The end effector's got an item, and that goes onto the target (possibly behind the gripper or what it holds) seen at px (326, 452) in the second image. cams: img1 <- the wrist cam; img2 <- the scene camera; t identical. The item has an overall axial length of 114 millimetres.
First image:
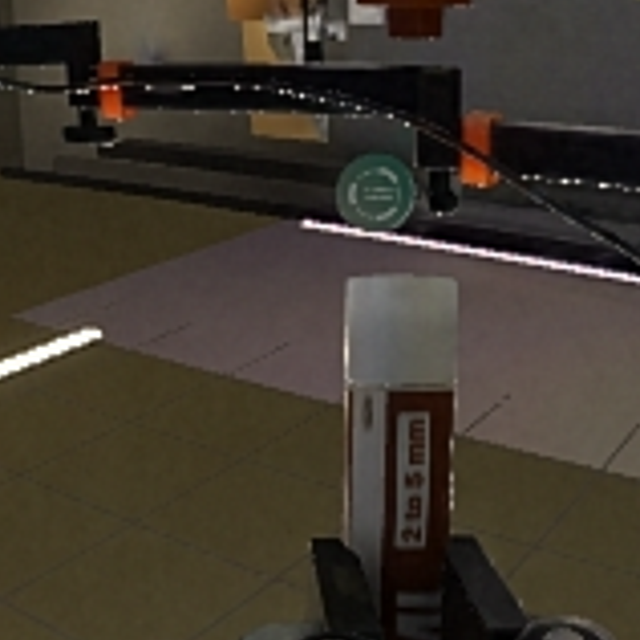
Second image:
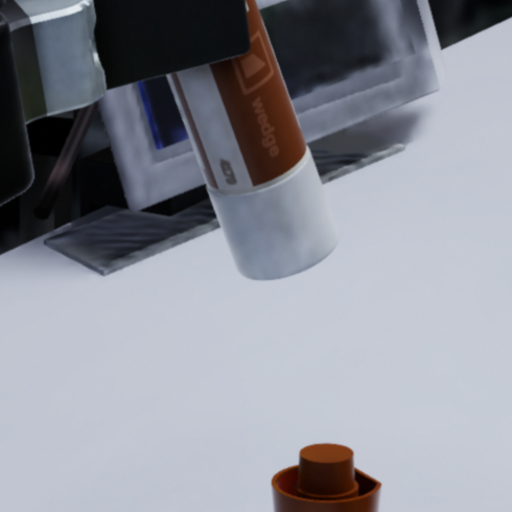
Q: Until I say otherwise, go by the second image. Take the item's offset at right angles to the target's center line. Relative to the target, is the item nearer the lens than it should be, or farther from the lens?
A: Nearer
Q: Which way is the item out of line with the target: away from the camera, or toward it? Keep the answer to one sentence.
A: It is out of line toward the camera.
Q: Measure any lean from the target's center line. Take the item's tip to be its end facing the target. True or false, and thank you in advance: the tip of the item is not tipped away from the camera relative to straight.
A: False
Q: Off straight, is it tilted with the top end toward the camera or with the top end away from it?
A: Top toward
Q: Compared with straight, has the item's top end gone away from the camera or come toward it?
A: Toward
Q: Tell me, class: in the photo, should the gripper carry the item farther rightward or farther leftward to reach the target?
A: It should carry it farther rightward.
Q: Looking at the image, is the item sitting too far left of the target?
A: Yes
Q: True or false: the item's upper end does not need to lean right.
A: false
